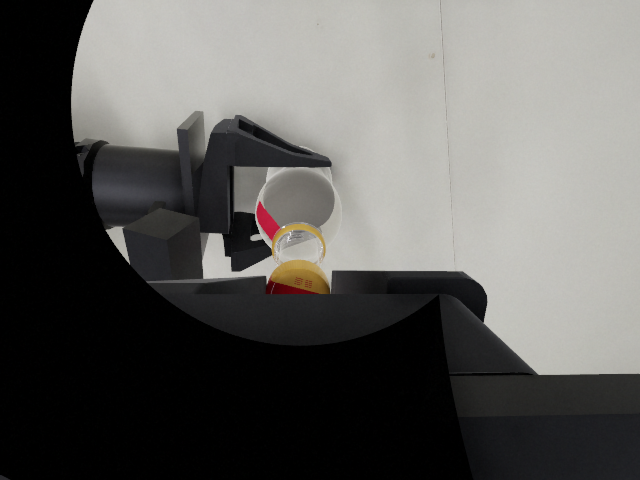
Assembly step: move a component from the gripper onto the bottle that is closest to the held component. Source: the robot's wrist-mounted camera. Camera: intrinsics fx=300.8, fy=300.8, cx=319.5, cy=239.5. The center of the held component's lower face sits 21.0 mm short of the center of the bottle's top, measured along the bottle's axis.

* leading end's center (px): (298, 289)
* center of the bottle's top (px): (298, 263)
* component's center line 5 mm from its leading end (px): (298, 293)
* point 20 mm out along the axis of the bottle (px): (298, 287)
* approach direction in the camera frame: [-0.05, -0.51, 0.86]
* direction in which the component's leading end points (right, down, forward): [-0.06, -0.24, 0.97]
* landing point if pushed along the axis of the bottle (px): (298, 263)
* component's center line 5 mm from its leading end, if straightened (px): (298, 296)

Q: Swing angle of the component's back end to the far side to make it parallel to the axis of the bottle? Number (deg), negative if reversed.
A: +16.8

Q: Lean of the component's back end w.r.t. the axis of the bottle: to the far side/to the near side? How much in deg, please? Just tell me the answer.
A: 16.8° to the near side
